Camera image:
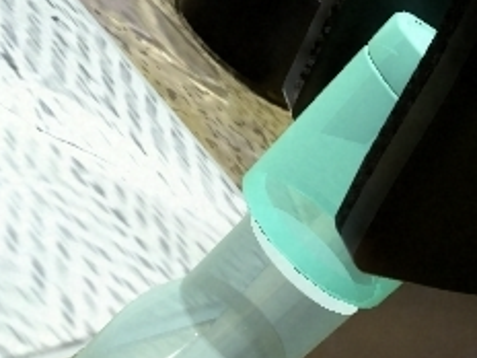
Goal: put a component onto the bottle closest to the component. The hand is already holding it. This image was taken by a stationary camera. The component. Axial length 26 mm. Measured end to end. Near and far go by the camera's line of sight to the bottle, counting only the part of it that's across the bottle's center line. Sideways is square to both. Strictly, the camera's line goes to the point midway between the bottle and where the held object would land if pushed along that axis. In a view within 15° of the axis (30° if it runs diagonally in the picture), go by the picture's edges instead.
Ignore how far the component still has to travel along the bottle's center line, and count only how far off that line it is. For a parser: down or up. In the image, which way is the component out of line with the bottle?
up
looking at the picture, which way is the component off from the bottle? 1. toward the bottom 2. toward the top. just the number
2
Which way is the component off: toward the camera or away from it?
Away from the camera, 2.1 mm.
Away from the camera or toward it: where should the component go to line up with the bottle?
Toward it
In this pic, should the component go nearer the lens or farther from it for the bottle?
Nearer
